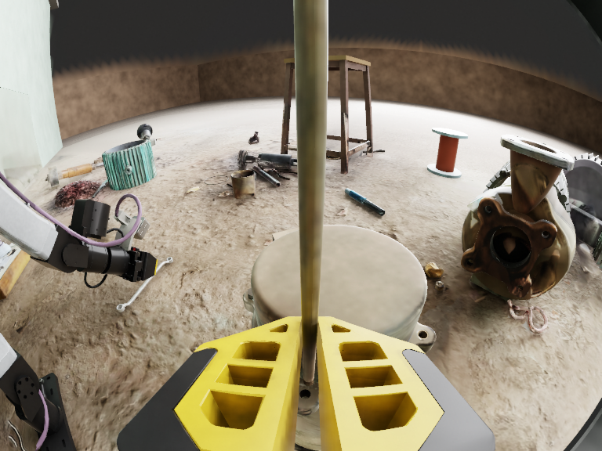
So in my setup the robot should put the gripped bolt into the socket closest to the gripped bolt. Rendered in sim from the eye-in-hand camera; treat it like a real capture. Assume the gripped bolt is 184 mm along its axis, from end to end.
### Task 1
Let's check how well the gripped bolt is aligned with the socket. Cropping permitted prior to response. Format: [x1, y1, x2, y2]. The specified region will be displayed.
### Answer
[260, 340, 360, 440]
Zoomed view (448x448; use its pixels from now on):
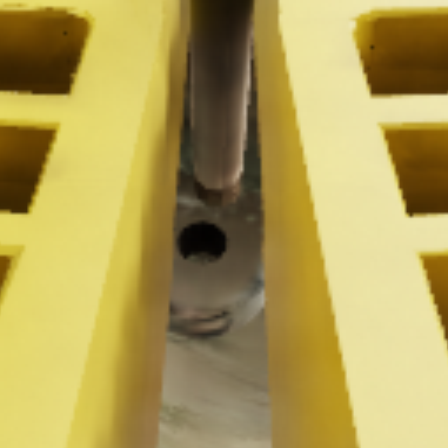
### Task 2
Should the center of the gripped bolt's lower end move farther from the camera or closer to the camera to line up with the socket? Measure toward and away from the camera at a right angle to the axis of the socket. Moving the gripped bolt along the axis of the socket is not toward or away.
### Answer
closer
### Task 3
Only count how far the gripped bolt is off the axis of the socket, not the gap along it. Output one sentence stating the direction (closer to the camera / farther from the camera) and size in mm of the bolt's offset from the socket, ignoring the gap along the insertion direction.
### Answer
The bolt is 4 mm farther from the camera.
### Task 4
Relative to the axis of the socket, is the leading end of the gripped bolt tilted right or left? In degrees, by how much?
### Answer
0°
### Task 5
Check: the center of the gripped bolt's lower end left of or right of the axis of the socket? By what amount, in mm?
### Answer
2 mm right
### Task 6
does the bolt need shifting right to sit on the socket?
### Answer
no
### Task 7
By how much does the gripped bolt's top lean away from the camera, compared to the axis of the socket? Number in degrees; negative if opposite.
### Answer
-8
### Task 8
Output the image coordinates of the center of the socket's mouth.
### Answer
[201, 242]
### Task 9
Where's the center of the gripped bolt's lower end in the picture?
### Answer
[217, 188]
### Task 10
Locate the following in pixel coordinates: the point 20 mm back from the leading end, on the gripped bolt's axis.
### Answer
[218, 130]
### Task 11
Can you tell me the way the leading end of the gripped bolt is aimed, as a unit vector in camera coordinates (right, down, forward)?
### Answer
[0.02, 0.78, 0.62]
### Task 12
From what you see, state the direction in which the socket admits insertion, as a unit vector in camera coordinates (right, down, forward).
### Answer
[0.02, 0.87, 0.50]
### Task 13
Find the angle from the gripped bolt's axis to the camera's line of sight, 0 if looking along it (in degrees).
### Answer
18
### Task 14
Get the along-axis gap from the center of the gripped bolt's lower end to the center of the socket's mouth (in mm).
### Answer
8
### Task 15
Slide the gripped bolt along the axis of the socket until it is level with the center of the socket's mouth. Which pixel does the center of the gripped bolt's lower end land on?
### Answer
[217, 217]
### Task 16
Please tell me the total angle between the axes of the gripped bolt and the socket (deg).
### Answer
8
